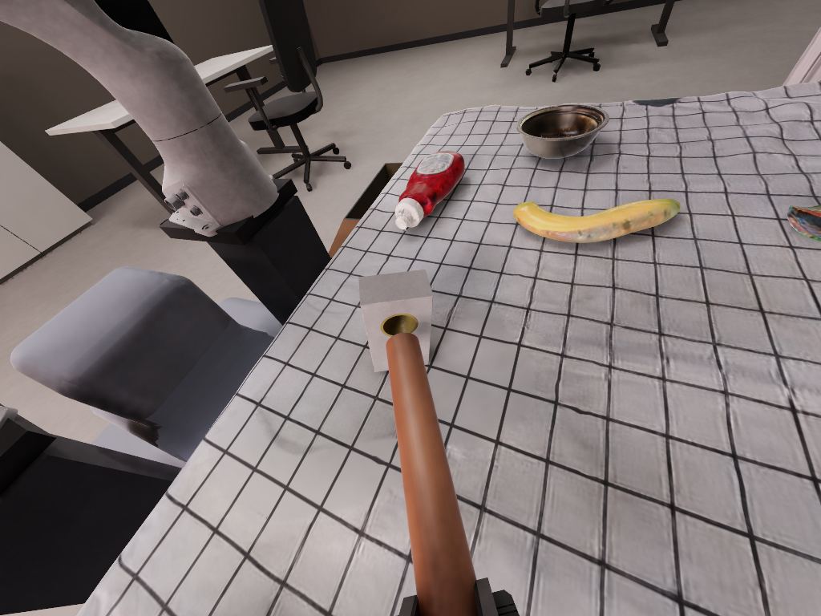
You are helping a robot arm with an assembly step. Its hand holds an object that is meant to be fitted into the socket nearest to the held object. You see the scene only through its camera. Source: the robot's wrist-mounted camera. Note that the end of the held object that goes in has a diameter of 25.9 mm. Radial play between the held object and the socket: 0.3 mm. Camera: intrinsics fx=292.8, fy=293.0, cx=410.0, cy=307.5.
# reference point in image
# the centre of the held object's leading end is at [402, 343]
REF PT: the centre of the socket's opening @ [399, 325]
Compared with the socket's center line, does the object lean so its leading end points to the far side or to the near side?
Far side

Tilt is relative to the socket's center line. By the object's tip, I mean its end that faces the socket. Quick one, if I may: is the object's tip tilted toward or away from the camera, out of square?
Away

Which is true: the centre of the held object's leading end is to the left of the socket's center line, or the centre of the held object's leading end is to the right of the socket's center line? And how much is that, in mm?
Left, 0.1 mm

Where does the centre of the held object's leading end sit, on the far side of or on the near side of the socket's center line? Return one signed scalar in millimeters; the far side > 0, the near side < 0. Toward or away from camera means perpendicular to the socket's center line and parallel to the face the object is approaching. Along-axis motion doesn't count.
-0.3

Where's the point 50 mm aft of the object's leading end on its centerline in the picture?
[412, 400]

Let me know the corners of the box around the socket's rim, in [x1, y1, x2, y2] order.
[383, 315, 415, 335]

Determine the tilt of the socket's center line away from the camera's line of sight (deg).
53 degrees

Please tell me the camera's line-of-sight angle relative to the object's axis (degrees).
49 degrees

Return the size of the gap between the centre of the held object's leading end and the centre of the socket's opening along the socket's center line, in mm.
17.4 mm

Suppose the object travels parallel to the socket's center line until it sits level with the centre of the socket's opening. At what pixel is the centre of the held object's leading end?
[399, 325]

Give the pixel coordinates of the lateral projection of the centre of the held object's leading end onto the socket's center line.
[402, 343]

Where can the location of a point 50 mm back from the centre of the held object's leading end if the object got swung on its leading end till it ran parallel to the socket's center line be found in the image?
[412, 405]
